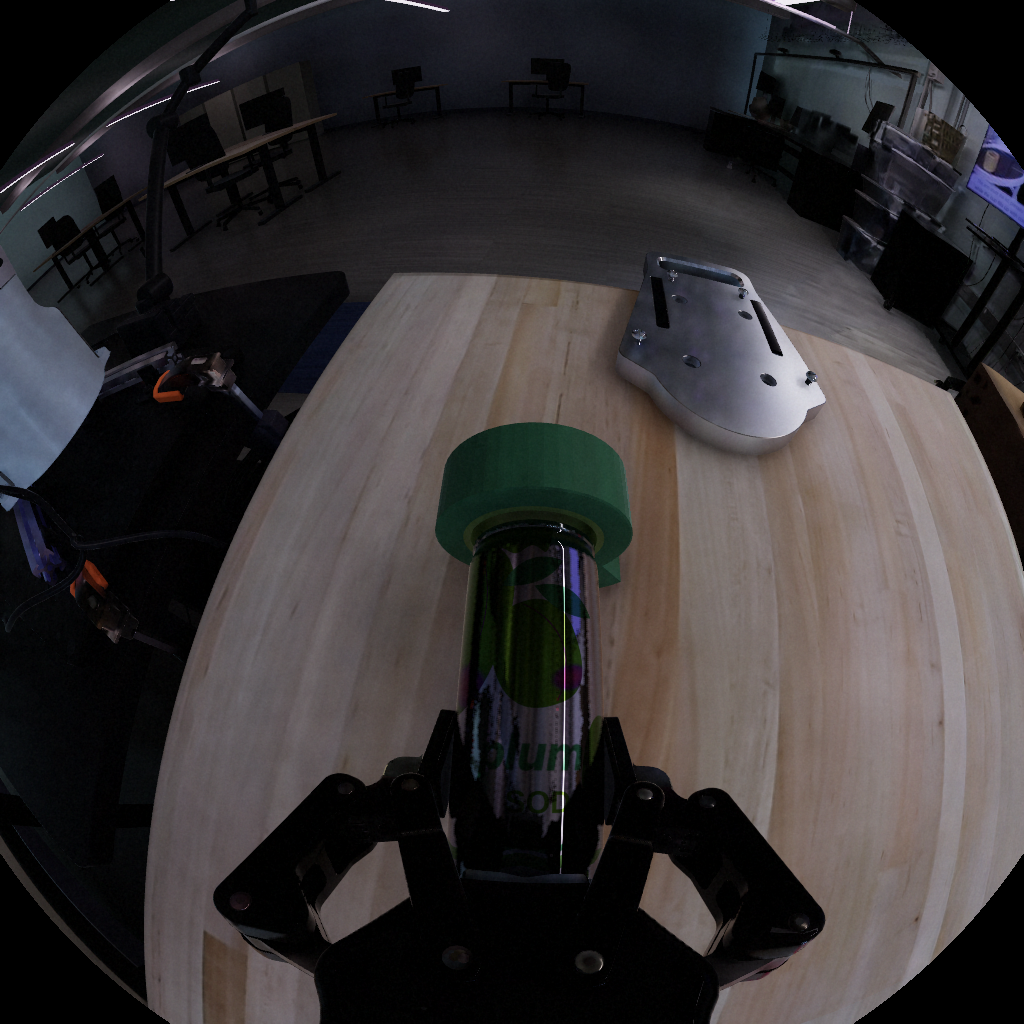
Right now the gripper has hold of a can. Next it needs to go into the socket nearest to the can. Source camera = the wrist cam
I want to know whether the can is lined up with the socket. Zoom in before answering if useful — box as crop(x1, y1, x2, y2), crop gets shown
crop(270, 440, 810, 980)
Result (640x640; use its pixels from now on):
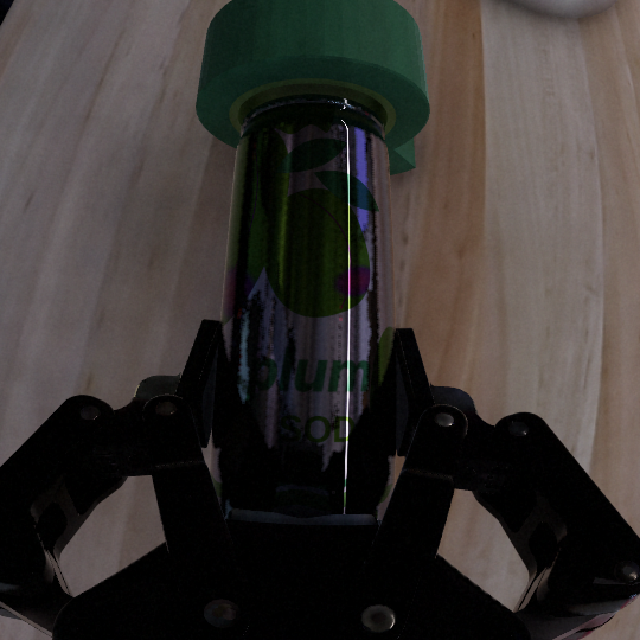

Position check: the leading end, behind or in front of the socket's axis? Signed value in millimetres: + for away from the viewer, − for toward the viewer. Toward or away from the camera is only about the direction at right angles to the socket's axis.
0

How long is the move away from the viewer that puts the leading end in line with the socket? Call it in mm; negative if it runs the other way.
0

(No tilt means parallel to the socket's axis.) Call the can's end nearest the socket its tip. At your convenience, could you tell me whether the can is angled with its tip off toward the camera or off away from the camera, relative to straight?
Away

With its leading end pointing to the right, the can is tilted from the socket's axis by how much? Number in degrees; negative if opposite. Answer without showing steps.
0

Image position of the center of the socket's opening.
[312, 121]

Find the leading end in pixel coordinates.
[312, 133]

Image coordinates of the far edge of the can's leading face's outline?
[311, 164]

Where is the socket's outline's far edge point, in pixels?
[311, 150]

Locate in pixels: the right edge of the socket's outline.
[386, 122]

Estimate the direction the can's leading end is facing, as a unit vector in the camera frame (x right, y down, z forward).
[0.04, -0.82, 0.57]

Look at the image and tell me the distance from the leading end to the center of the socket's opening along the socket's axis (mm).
5 mm

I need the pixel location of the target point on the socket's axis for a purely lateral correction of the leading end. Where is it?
[312, 133]

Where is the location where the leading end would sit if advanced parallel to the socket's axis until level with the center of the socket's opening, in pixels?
[312, 121]

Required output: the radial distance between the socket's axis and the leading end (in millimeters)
0 mm
